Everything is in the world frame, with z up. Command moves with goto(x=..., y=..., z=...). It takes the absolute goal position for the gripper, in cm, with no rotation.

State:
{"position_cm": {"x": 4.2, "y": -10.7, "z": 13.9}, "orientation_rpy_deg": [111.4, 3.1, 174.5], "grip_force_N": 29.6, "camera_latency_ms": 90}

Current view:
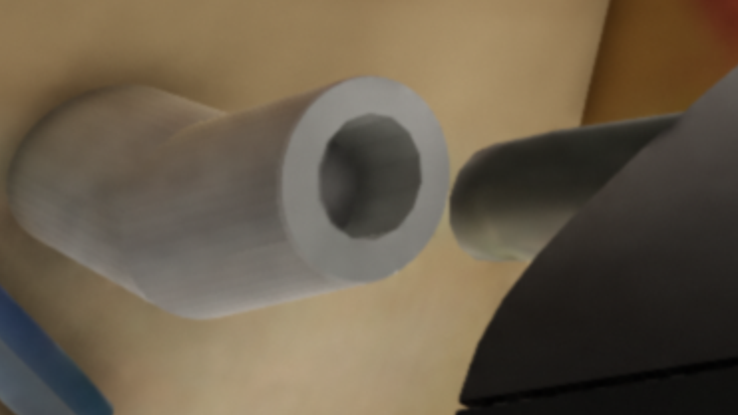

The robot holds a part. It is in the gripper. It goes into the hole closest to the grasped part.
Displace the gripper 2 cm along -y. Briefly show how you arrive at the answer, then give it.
Now at {"x": 4.2, "y": -10.7, "z": 13.9}
Move by {"x": 0.0, "y": -2.0, "z": 0.0}
x: 4.2 + 0.0 = 4.2
y: -10.7 - 2.0 = -12.7
z: 13.9 + 0.0 = 13.9
Final answer: goto(x=4.2, y=-12.7, z=13.9)
